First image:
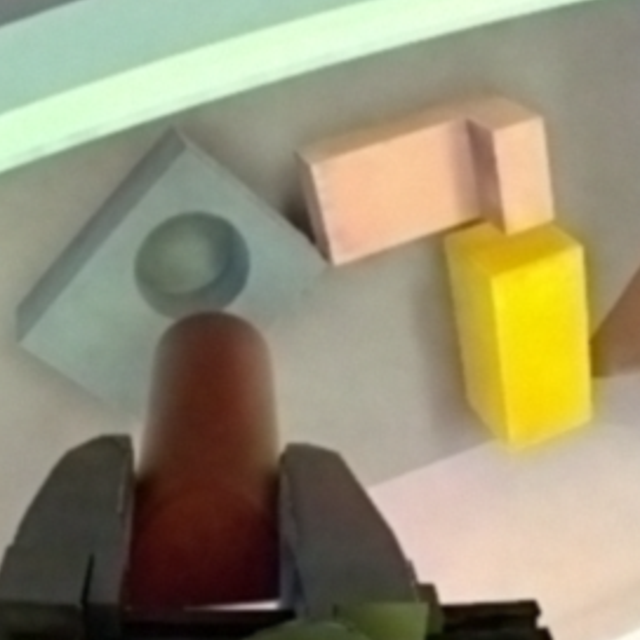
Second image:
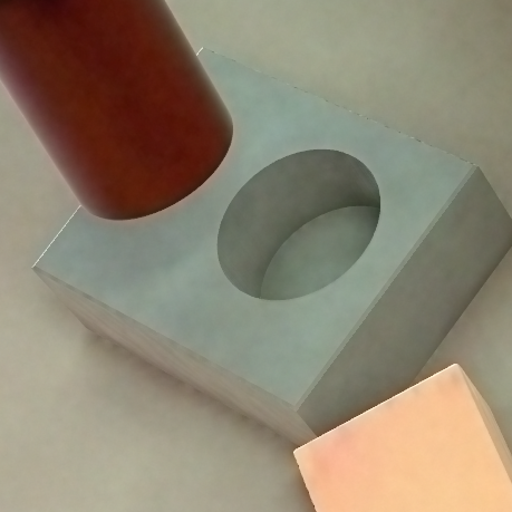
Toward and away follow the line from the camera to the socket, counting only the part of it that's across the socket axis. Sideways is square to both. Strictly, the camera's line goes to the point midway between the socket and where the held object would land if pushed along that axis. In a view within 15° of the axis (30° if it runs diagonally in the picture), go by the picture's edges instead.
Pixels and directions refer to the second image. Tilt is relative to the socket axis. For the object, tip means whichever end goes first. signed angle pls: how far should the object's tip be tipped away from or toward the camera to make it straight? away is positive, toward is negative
+11°
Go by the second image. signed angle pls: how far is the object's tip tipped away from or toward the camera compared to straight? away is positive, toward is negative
-11°
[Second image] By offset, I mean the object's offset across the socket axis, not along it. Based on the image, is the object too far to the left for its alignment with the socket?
Yes
